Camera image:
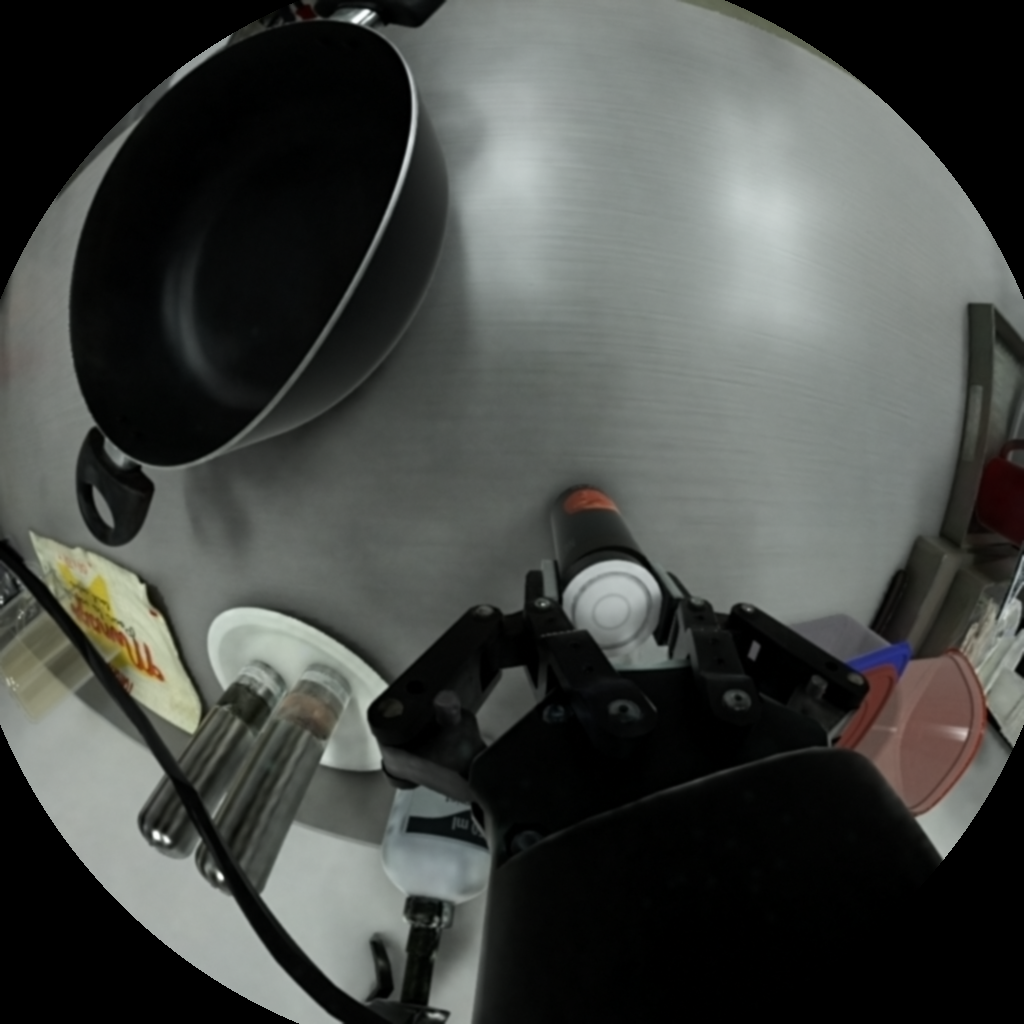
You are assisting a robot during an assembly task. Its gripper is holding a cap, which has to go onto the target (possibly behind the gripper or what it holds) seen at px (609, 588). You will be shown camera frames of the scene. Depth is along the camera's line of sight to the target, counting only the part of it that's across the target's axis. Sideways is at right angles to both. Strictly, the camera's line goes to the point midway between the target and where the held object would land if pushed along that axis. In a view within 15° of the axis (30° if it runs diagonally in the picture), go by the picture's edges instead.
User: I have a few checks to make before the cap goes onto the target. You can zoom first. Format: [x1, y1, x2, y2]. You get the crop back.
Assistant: [520, 490, 690, 660]
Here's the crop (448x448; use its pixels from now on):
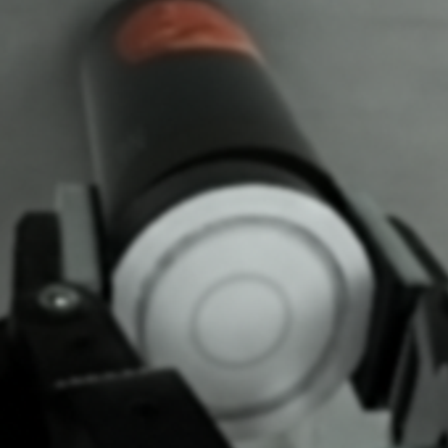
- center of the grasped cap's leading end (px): [224, 287]
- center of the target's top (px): [235, 260]
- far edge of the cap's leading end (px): [259, 393]
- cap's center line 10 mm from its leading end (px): [237, 314]
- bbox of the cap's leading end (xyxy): [94, 161, 348, 402]
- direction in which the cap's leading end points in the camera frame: [0.03, -0.17, 0.99]
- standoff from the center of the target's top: 6.6 mm
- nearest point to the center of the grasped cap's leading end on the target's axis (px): [243, 283]
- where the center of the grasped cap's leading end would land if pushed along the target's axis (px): [217, 264]

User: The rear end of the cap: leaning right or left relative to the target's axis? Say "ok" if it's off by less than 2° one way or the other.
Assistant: right

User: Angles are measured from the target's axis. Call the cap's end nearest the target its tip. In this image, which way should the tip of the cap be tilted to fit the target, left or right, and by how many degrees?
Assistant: Right, 4 degrees

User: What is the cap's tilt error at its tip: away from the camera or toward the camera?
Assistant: The tip is off by 10° away from the camera.

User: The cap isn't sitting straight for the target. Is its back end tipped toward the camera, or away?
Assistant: Toward
